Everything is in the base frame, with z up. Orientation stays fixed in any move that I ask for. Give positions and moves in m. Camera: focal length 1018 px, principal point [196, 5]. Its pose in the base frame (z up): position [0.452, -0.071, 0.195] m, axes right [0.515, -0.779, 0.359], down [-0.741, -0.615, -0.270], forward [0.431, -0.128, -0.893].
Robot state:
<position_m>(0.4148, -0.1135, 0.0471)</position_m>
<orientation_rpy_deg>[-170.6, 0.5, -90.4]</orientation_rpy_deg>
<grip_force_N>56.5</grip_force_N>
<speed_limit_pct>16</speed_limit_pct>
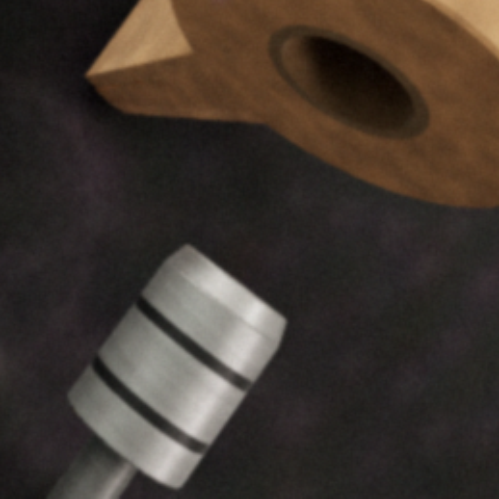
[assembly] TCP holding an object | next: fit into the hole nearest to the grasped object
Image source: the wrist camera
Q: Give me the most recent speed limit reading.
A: 16%

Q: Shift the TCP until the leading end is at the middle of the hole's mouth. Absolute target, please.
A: (0.4463, -0.1123, 0.0490)

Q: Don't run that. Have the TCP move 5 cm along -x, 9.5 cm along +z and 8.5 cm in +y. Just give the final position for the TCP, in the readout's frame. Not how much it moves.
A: (0.3648, -0.0285, 0.1421)
